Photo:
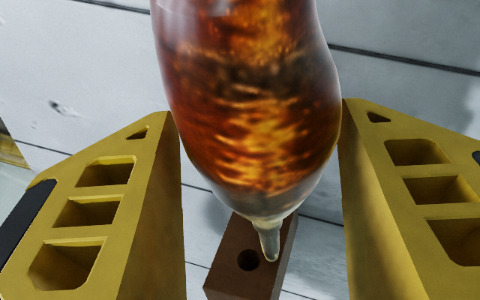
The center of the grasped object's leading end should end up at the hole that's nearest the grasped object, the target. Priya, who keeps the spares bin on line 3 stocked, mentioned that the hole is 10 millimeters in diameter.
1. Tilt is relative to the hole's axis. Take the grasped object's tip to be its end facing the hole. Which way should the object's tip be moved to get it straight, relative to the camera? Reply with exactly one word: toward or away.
toward
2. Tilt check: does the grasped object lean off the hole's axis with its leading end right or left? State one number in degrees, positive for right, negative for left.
+1
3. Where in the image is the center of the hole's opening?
[248, 259]
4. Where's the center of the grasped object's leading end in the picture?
[271, 256]
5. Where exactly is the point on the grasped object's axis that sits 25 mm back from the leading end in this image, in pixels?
[267, 227]
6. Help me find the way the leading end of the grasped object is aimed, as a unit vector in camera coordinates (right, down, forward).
[0.13, 0.64, 0.76]
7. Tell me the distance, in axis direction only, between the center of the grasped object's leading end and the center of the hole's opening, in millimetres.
0.7
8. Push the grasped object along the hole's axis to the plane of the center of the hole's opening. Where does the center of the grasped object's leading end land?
[272, 257]
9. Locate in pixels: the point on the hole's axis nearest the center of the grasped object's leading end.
[248, 258]
